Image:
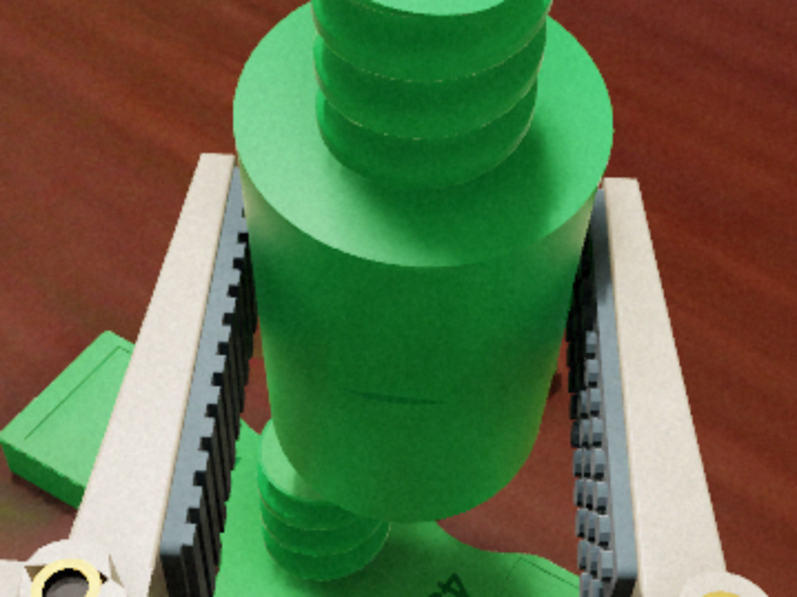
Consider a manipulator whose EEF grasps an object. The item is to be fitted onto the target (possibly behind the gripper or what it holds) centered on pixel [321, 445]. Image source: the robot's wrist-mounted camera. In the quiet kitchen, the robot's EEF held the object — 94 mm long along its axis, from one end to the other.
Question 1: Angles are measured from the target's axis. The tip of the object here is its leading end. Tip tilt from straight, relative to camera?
9° away from the camera.

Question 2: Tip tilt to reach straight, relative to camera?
9° toward the camera.

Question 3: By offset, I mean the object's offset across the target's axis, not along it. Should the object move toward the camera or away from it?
away

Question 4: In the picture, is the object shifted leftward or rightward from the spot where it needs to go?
It's shifted rightward.
